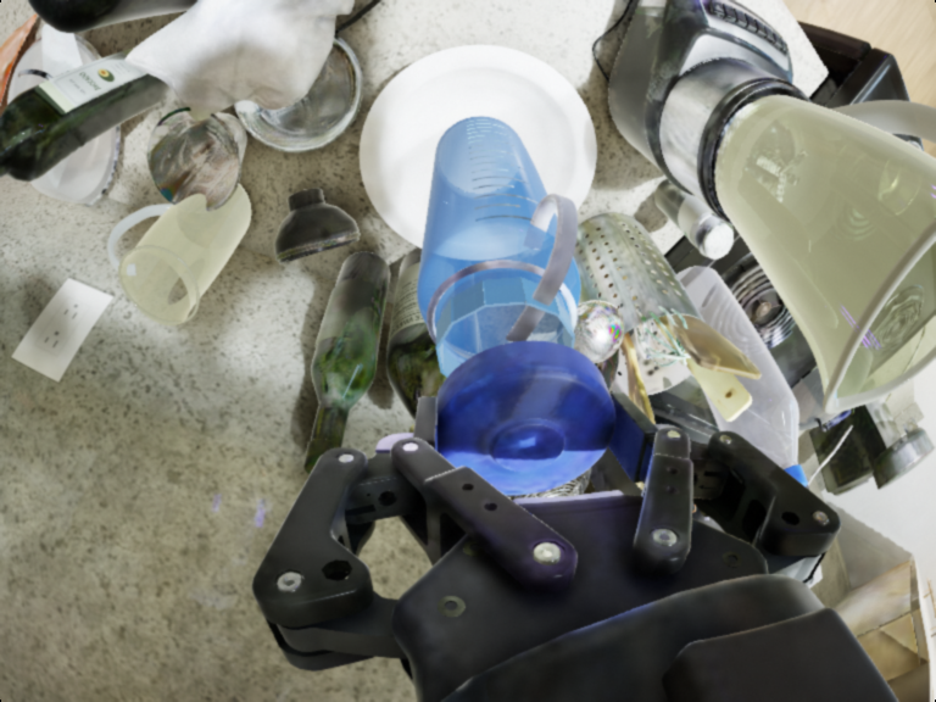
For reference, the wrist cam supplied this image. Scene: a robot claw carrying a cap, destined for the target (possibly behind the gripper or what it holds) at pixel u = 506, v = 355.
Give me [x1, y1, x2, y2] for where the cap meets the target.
[400, 290, 650, 540]
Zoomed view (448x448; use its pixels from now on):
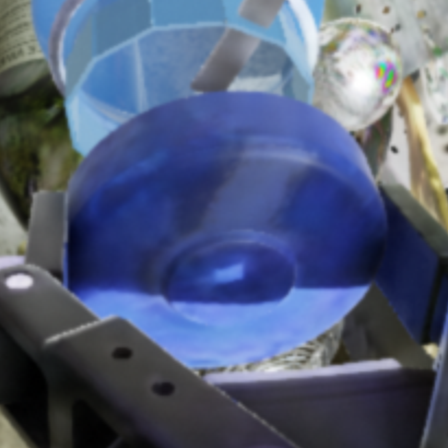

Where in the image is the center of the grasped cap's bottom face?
(220, 214)

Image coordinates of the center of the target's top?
(190, 117)

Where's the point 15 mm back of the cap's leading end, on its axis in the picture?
(230, 259)

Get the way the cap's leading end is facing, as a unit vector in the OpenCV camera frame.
[-0.04, -0.54, 0.84]

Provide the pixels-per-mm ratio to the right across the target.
3.8

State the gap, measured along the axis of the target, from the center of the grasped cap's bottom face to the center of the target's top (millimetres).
33

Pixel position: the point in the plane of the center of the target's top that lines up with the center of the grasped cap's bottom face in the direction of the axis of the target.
(205, 112)

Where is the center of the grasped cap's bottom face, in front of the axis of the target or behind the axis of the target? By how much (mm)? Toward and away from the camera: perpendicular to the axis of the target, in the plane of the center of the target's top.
1 mm in front

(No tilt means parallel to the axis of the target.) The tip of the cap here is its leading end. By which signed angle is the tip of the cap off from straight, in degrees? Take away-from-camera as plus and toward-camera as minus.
+14°

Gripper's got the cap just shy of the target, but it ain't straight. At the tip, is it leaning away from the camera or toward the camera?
Away
